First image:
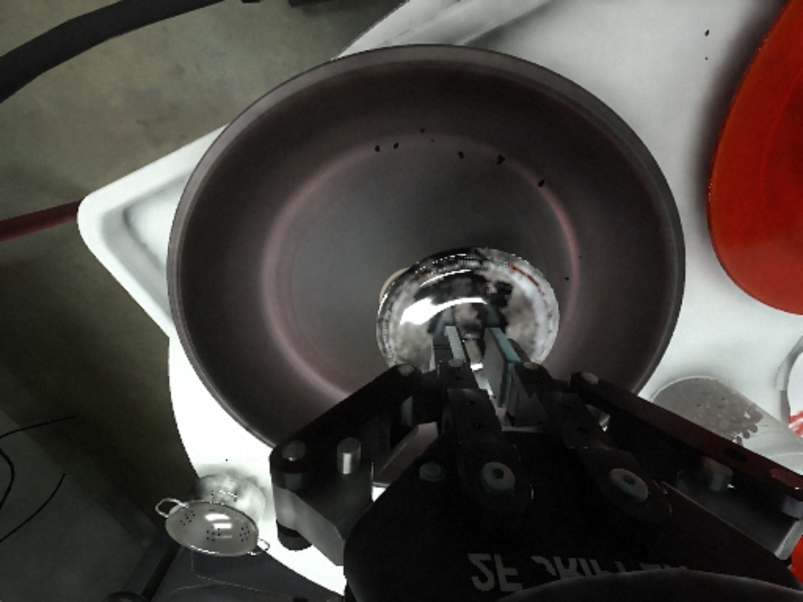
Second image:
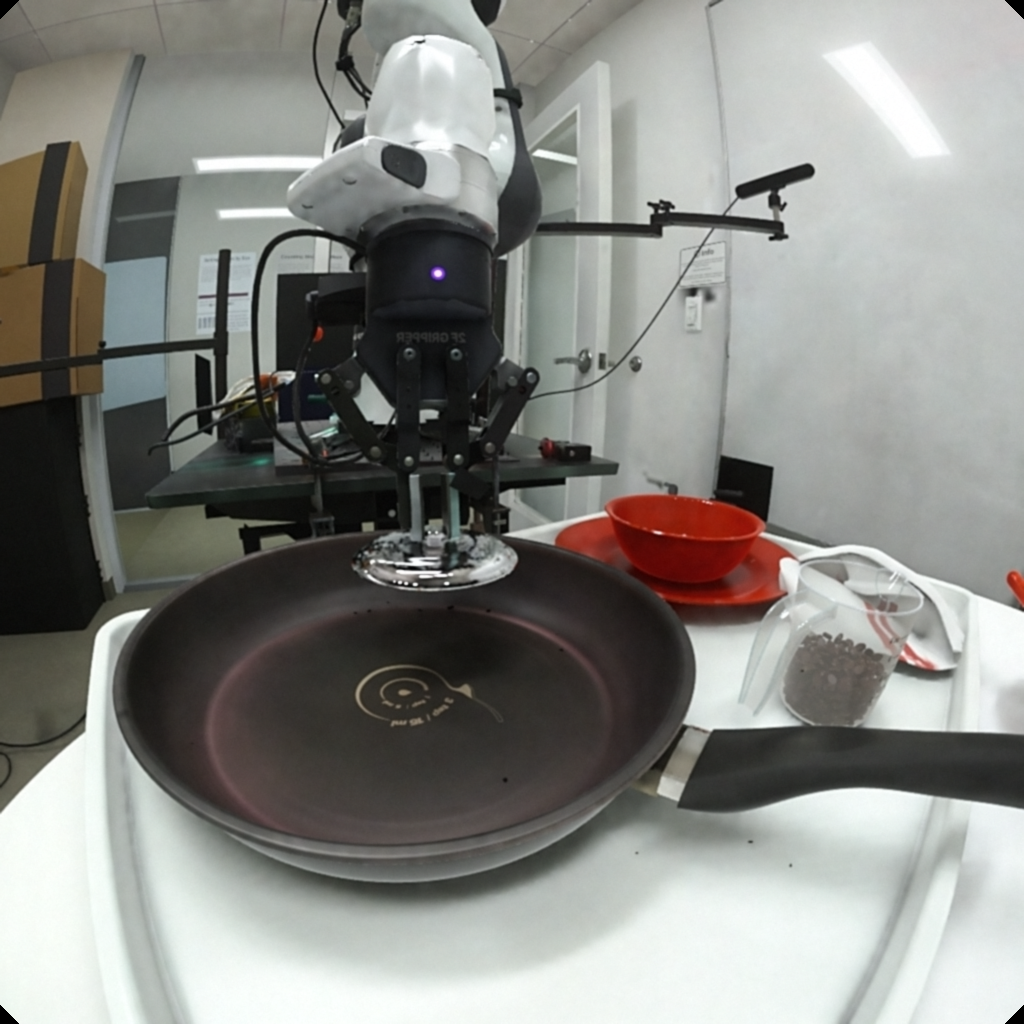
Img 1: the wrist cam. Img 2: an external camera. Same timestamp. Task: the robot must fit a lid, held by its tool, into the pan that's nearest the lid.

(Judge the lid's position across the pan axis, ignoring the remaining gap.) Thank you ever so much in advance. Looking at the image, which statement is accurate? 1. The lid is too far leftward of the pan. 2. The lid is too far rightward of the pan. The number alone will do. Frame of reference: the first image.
2
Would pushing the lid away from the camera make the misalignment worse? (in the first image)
No
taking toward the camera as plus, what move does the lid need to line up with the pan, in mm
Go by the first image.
-22.8 mm
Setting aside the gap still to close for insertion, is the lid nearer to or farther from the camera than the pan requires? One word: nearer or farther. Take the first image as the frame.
nearer
